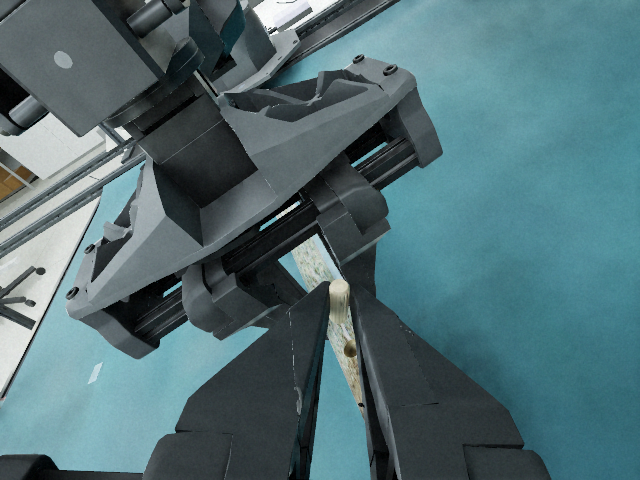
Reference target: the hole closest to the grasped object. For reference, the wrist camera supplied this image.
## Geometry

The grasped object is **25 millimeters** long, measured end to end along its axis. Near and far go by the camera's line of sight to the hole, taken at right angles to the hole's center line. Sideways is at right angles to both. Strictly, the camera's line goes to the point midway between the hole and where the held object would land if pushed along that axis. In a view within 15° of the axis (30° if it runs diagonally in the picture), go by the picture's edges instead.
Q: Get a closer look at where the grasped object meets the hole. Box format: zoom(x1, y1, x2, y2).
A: zoom(270, 260, 400, 390)
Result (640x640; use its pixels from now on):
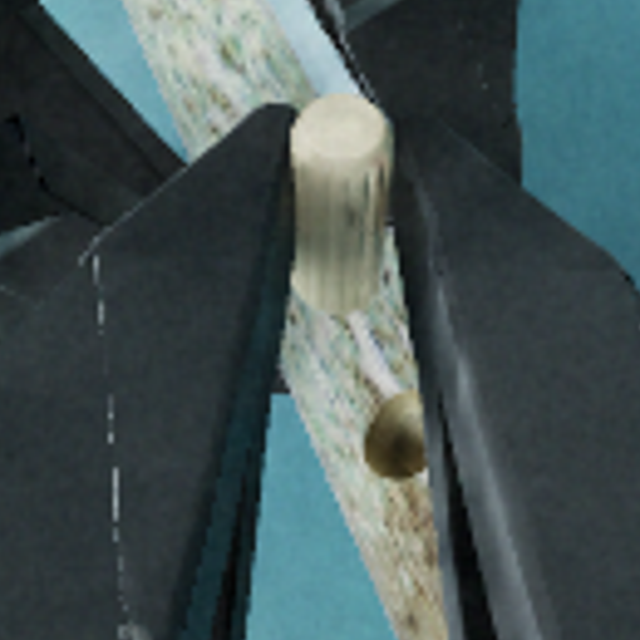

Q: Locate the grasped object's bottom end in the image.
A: (336, 284)

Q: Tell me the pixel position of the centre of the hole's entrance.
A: (403, 434)

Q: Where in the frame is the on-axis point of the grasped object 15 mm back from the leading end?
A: (340, 191)

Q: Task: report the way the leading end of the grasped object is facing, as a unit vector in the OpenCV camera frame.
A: [0.02, 0.66, 0.75]

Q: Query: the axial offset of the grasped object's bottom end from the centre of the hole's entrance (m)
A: 0.0138

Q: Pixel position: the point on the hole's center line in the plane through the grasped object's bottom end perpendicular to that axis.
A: (336, 363)

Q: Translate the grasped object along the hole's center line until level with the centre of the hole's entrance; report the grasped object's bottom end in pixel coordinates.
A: (400, 357)

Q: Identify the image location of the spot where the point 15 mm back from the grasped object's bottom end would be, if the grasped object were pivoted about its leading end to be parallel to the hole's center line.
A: (257, 195)

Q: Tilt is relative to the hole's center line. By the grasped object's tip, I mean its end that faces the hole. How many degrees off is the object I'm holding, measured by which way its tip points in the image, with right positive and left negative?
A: -19.9°

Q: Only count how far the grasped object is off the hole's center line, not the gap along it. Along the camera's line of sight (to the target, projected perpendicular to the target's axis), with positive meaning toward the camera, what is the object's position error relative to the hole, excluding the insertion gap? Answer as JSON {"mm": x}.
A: {"mm": -6.1}

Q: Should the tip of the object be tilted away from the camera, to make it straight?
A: No

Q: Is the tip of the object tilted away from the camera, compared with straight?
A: Yes
